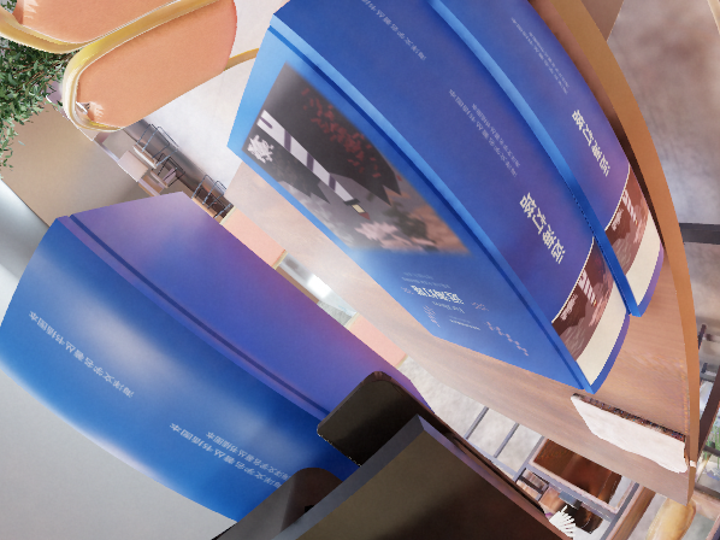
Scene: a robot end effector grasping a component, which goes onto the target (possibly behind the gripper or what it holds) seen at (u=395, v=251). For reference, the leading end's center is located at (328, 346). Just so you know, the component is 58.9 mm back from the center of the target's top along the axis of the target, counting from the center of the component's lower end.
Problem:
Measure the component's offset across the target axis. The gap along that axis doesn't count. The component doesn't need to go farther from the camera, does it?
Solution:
Yes, it does.
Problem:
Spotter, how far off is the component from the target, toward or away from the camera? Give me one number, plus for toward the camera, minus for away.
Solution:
+7 mm
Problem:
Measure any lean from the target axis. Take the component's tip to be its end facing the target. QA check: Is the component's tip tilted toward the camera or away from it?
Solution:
The tip is tilted 12° toward the camera.
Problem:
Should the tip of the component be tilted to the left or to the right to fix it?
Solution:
The tip should be tilted to the left.
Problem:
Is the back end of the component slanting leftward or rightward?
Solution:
It slants leftward.
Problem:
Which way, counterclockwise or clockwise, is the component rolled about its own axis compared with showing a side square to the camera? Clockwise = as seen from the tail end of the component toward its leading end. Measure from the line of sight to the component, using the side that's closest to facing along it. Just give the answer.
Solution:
clockwise
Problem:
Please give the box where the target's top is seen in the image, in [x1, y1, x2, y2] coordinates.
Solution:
[225, 12, 595, 395]
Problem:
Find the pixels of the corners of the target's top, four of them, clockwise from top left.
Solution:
(271, 12), (595, 395), (432, 335), (225, 146)
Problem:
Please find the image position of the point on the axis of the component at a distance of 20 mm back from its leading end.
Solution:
(300, 375)
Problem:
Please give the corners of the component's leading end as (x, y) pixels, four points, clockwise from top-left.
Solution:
(55, 218), (182, 191), (409, 379), (519, 527)
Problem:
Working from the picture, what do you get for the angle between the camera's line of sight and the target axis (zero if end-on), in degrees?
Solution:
72 deg
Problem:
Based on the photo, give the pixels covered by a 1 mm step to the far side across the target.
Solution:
0.6
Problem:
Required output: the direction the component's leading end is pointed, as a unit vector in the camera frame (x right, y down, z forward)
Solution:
[0.67, -0.74, -0.08]
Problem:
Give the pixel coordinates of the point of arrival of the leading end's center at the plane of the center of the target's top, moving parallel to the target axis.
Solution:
(401, 250)
